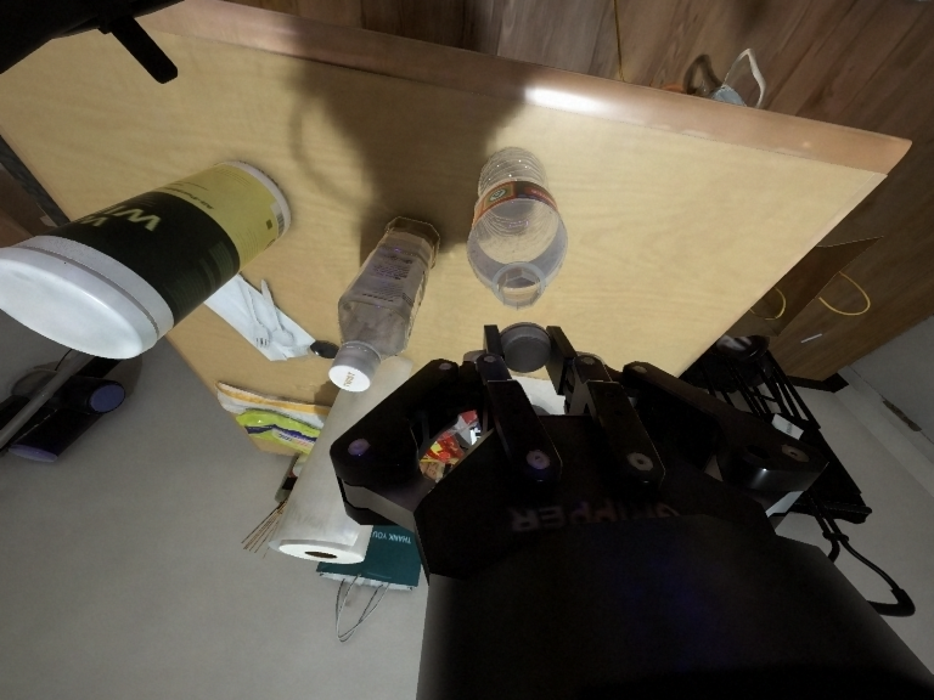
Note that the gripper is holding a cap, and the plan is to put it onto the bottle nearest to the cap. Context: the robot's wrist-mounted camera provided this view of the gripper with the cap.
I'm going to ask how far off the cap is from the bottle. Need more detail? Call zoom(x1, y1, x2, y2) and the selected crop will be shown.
zoom(450, 260, 590, 400)
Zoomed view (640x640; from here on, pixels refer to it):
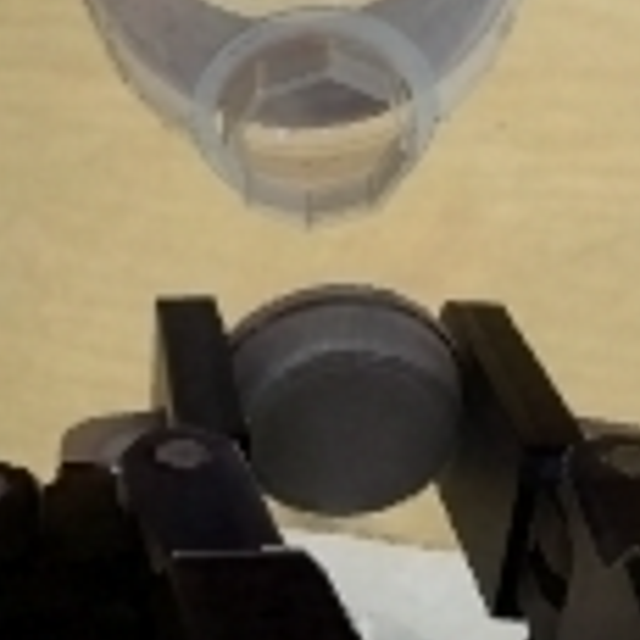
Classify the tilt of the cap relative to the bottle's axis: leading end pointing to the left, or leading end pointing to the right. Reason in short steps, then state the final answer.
Leading end at (330, 382)
10 mm back along its center line: (342, 432)
If it were straight, that would be at (334, 442)
The difference has a component of 8.8 px to the right
At about 8.95 px/mm, that's 8.8 / 8.95 = 1.0 mm
Its tail end leans asin(1.0 / 10) = 6° that way, so its leading end points to the left
So: Left
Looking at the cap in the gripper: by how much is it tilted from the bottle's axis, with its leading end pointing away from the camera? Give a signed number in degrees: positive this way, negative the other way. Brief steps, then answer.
Leading end at (330, 382)
10 mm back along its center line: (342, 432)
If it were straight, that would be at (334, 442)
The difference has a component of 9.1 px nearer to the camera
At about 6.08 px/mm, that's 9.1 / 6.08 = 1.5 mm
Its tail end leans asin(1.5 / 10) = 9° that way, so its leading end points further from the camera
So: 9
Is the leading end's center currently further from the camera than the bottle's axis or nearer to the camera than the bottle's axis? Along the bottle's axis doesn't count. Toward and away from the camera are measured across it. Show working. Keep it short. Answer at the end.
Leading end at (330, 382), bottle at (319, 154)
Gap along the axis ≈ 24.3 mm
Pushed straight on, it lands at (322, 254)
Its miss has a component of 99.5 px further from the camera
Scale that way ≈ 6.33 px/mm
Offset = 99.5 / 6.33 = 15.7 mm
So: Further
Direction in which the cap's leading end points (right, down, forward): [0.02, -0.58, 0.81]
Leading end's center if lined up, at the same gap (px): (328, 280)
